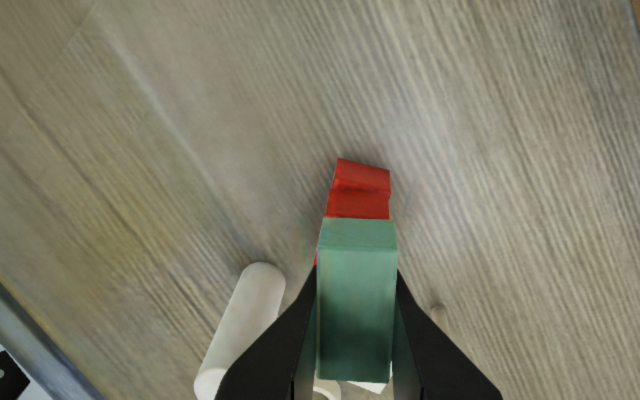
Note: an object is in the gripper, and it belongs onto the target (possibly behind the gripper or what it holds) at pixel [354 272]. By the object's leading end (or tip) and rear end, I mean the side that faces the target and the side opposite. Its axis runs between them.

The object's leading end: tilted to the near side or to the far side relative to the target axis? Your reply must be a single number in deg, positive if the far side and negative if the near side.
+5
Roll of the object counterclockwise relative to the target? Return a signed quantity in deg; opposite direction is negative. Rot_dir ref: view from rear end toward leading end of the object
0
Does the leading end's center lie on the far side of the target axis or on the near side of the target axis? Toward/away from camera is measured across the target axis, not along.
Near side
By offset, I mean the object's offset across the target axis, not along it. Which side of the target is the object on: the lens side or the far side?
the lens side
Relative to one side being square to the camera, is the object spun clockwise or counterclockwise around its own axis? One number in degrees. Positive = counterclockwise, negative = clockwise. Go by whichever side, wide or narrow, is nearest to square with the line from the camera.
0
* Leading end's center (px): (356, 282)
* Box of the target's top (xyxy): [322, 214, 391, 325]
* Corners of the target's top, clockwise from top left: (323, 214), (391, 218), (383, 325), (322, 321)
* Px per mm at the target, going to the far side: 1.8
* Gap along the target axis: 16.0 mm
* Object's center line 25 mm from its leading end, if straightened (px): (354, 318)
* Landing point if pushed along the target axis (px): (357, 262)
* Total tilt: 5°
